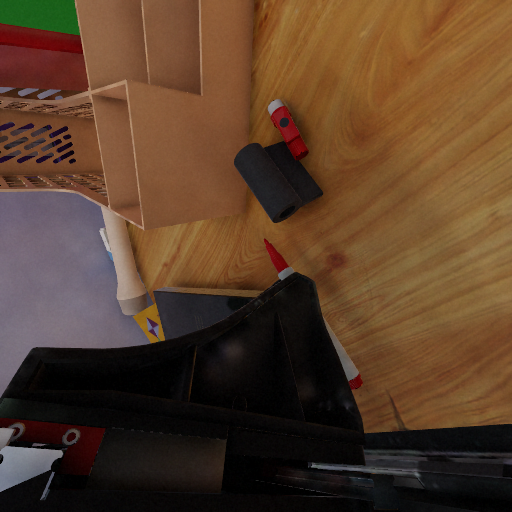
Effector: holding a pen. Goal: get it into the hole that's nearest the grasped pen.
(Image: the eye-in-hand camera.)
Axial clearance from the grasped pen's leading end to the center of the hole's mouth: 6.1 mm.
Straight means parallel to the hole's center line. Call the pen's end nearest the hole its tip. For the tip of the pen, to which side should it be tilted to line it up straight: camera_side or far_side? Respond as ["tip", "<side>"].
["tip", "camera_side"]
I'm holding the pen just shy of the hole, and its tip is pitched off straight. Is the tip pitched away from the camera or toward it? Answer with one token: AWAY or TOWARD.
AWAY
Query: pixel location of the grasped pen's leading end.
(264, 238)
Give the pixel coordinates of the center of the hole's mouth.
(287, 212)
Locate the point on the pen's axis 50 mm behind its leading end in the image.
(308, 308)
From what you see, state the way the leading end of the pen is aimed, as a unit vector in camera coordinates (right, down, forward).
[-0.50, -0.82, 0.27]
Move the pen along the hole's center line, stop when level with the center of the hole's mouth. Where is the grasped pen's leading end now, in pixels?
(259, 231)
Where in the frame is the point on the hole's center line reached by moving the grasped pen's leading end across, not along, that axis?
(292, 219)
